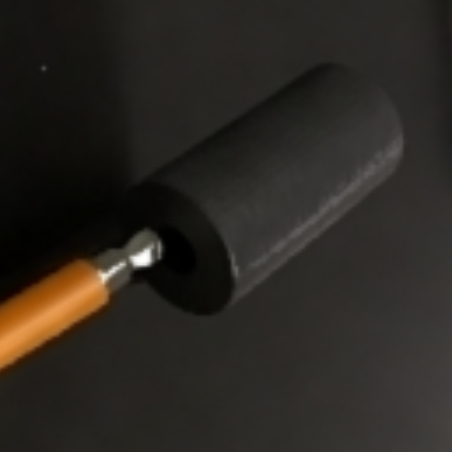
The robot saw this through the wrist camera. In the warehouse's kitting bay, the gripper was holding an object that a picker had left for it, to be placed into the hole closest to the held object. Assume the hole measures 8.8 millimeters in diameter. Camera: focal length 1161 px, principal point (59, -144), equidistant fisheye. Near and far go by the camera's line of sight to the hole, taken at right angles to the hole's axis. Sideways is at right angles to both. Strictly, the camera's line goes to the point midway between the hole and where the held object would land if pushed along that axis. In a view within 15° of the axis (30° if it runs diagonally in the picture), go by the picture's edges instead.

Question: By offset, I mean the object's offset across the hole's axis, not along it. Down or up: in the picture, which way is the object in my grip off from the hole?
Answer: up
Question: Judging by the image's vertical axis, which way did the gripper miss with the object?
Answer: Up
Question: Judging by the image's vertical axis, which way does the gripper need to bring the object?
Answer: Down
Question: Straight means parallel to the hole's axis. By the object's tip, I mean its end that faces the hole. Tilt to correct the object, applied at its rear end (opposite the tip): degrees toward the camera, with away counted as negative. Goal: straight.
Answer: 10°
